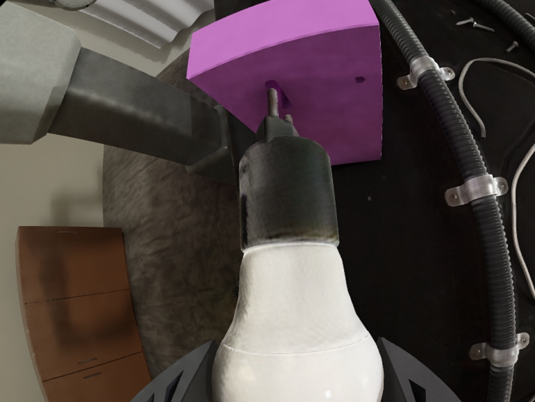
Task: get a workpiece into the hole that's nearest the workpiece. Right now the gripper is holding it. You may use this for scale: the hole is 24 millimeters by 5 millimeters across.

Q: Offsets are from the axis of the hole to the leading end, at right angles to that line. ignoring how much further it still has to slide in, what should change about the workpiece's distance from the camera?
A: make it closer
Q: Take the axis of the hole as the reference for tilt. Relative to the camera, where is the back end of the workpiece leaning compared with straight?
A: Toward the camera
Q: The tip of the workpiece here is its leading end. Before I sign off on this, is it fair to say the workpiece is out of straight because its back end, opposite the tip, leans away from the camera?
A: No
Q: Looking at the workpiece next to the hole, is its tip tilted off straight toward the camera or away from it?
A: Its tip is tilted off away from the camera.
